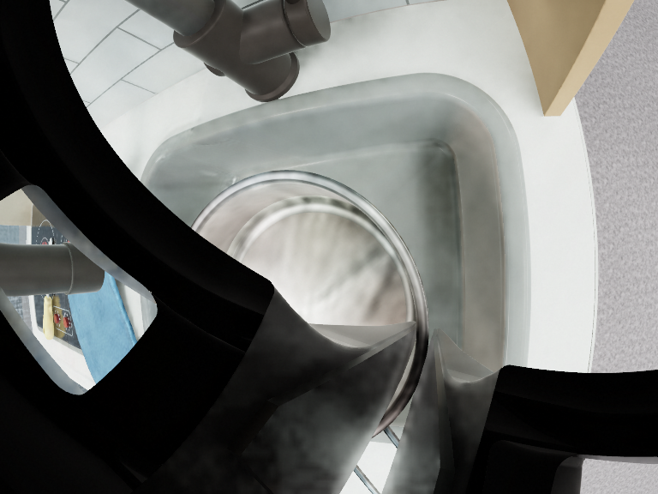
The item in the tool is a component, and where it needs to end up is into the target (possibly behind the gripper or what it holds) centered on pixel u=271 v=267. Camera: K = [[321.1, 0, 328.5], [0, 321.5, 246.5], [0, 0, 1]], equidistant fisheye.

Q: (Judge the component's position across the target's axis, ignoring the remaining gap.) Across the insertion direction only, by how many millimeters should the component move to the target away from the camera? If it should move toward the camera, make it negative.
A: +28.8 mm

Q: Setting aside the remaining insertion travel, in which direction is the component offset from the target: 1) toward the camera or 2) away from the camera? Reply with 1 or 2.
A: 1

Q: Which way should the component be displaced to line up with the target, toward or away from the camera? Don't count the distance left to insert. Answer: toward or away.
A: away

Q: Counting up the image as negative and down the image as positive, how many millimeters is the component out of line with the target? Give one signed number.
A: +21.7 mm

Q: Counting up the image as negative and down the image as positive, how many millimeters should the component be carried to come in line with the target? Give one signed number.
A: -21.7 mm

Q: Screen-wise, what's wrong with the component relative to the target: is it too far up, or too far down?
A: It's too far down on the screen.
